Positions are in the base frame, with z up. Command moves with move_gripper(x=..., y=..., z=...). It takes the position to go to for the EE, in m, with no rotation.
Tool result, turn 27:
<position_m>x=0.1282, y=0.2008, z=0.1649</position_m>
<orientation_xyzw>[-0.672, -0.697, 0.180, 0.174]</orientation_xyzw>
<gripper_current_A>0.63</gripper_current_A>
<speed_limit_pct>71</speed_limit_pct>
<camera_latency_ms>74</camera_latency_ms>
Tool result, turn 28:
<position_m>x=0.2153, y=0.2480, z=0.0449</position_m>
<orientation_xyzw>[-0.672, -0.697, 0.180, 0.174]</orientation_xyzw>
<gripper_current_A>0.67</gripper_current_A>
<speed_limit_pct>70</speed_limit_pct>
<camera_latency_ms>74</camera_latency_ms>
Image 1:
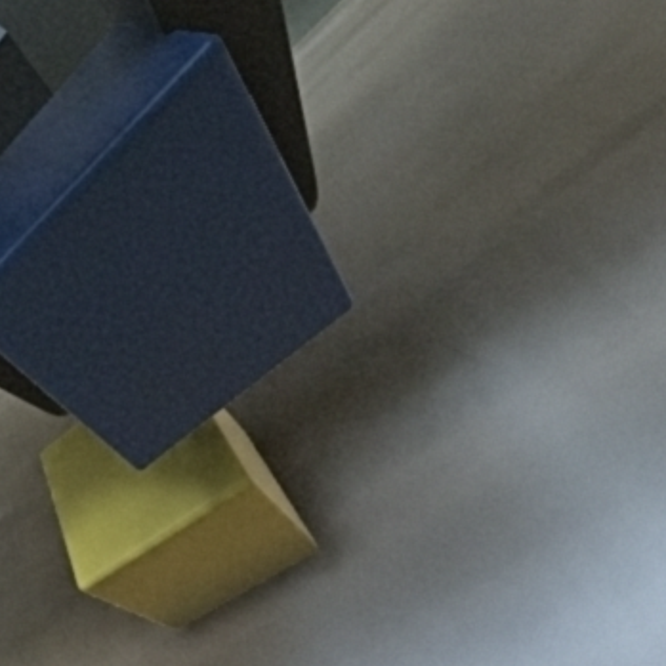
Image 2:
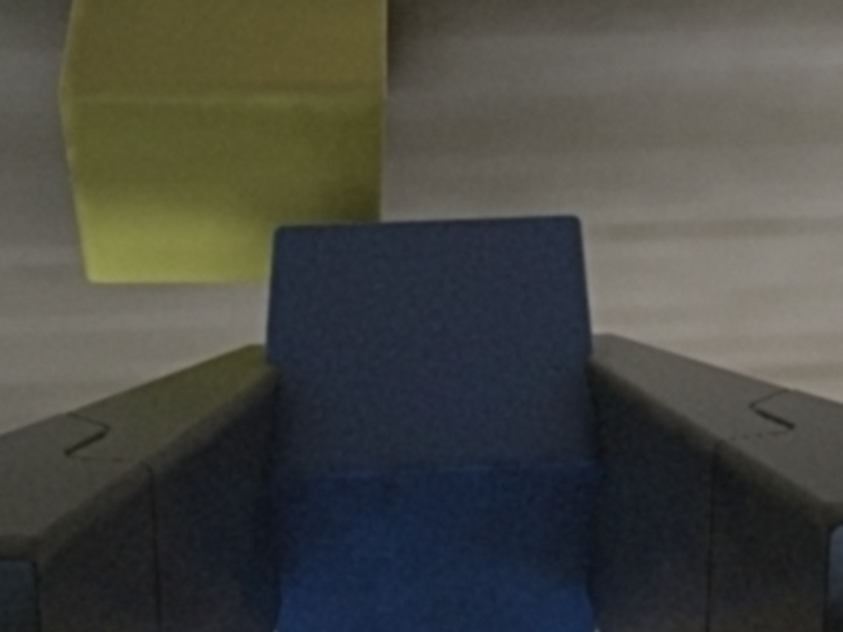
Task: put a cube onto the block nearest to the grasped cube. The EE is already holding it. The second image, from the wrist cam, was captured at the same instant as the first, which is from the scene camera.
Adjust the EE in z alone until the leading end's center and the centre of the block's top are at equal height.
move_gripper(x=0.2153, y=0.2480, z=0.0333)
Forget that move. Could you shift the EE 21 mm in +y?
move_gripper(x=0.2153, y=0.2690, z=0.0449)
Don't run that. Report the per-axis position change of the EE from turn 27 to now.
x=0.0871, y=0.0472, z=-0.1200
